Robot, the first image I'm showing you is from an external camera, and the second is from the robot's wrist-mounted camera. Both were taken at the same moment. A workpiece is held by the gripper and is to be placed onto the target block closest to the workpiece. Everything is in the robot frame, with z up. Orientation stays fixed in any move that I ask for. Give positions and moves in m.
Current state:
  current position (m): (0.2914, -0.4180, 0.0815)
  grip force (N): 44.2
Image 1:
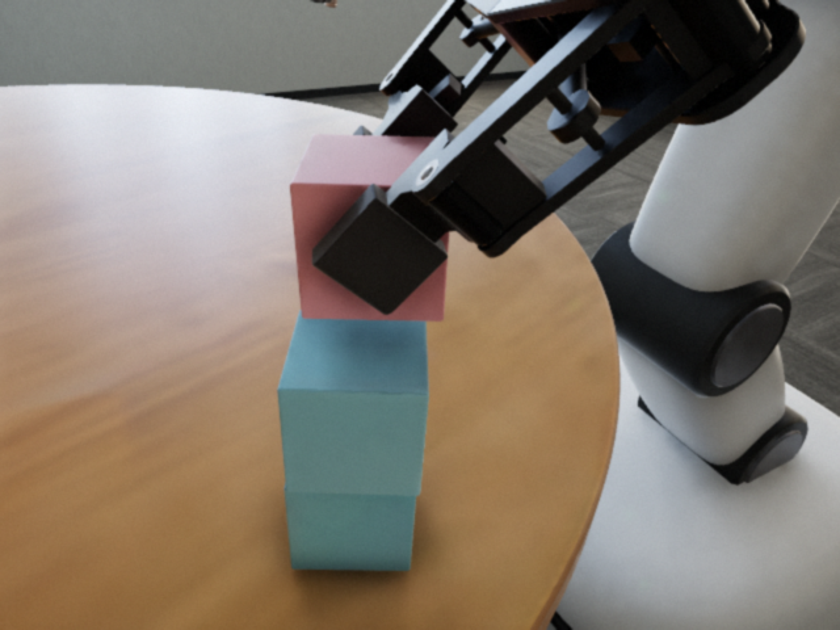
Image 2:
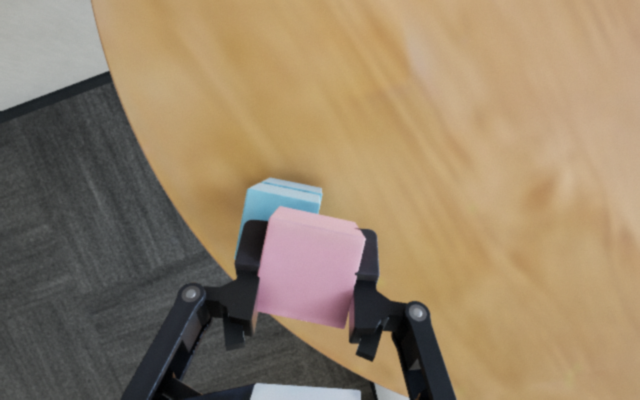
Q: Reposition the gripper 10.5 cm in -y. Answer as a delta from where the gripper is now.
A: (0.0000, -0.1050, 0.0000)
